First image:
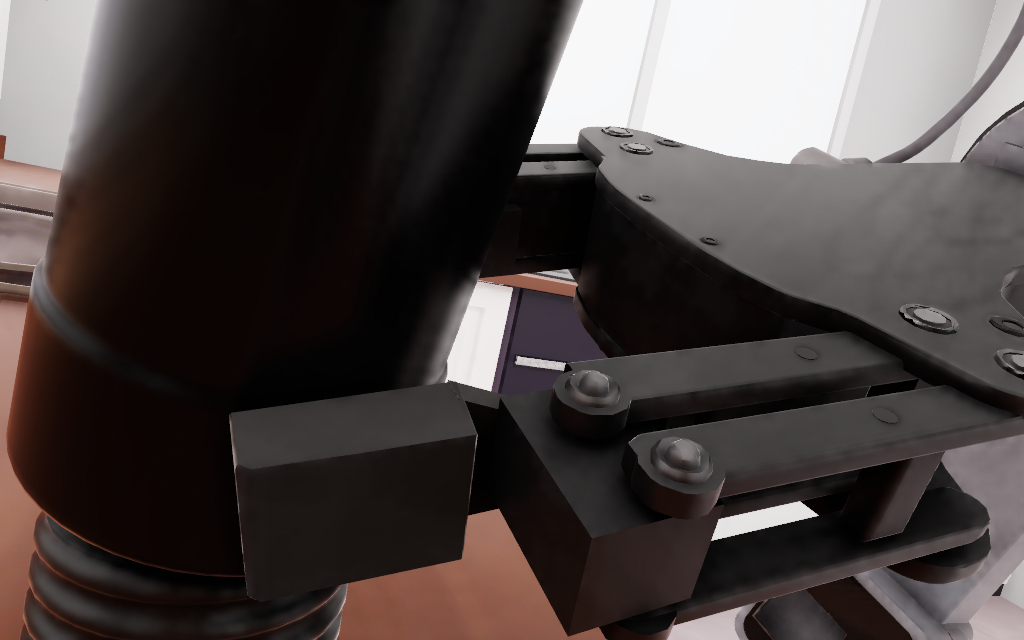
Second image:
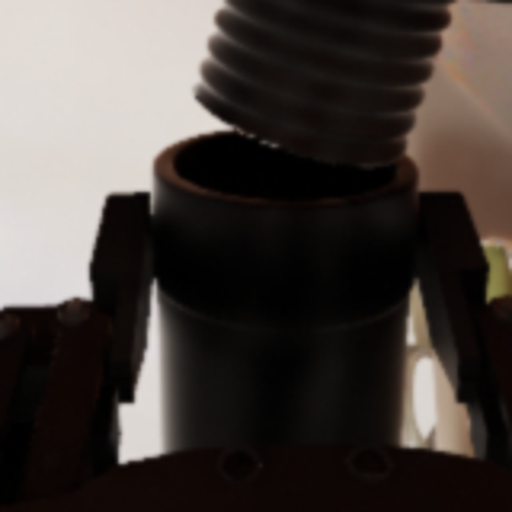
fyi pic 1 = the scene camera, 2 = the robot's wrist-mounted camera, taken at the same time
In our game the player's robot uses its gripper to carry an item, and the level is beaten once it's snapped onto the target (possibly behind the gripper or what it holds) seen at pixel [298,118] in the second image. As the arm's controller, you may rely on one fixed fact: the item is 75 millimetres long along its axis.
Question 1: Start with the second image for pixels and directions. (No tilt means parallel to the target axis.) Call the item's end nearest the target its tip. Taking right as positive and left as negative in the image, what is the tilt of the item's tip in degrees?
-16°
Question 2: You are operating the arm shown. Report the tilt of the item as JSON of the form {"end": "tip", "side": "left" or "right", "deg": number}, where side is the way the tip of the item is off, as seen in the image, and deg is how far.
{"end": "tip", "side": "left", "deg": 16}
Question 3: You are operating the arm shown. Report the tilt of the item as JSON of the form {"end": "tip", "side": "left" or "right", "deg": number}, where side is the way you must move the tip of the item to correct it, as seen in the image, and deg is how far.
{"end": "tip", "side": "right", "deg": 16}
